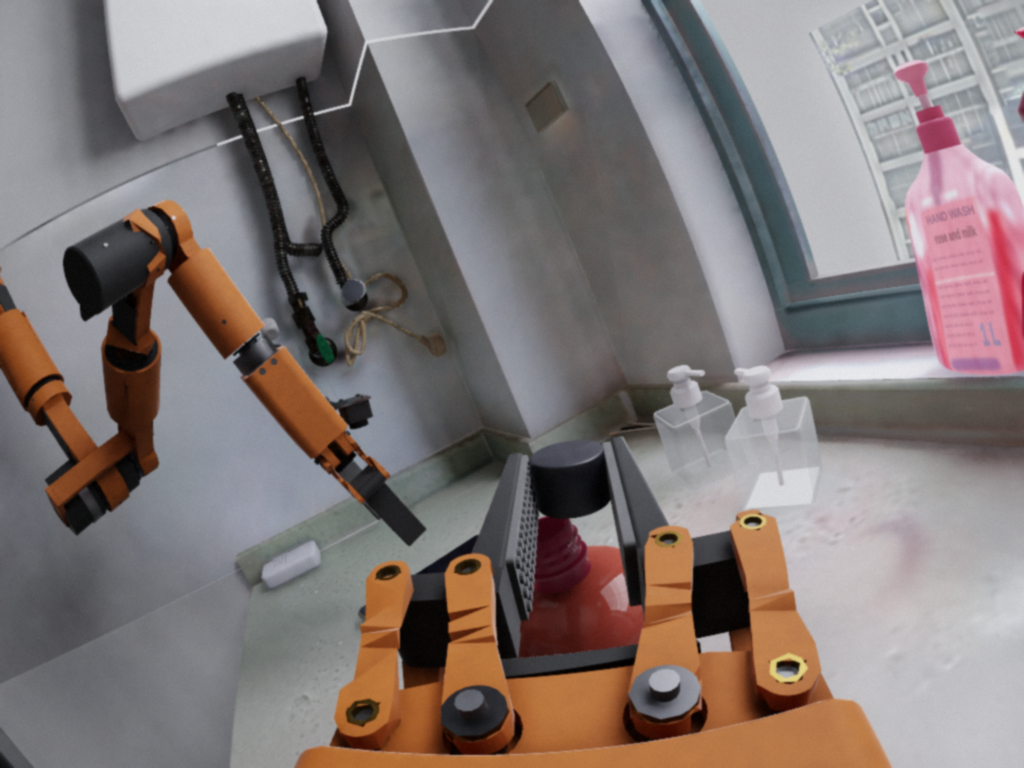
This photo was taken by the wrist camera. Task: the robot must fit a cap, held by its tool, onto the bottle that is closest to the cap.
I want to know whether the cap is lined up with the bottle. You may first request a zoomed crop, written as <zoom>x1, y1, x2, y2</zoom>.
<zoom>470, 340, 750, 620</zoom>
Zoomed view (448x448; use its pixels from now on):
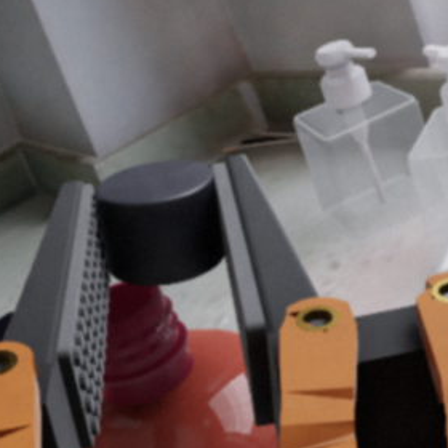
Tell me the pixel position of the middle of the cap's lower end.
(167, 259)
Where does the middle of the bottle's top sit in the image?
(115, 303)
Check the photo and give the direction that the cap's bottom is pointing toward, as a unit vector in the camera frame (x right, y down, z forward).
[0.19, 0.97, 0.18]
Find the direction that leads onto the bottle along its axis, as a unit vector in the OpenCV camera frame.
[0.38, 0.91, 0.16]
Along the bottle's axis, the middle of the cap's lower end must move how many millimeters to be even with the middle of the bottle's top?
9.1 mm
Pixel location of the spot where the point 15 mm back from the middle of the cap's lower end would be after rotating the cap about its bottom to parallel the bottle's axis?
(142, 199)
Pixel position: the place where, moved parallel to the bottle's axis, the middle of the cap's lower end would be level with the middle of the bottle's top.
(181, 293)
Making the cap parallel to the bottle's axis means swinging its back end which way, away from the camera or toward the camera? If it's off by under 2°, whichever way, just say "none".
none
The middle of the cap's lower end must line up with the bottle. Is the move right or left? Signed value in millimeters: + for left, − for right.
14.6
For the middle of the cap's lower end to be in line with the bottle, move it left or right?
left
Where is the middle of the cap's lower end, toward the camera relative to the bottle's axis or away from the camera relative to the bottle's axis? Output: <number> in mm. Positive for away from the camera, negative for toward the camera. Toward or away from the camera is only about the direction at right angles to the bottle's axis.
-8.3
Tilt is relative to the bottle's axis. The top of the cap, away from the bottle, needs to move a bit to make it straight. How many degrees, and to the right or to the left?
12° to the left
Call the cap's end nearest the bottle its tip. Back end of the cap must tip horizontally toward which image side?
Left
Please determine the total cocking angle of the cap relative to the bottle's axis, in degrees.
12°
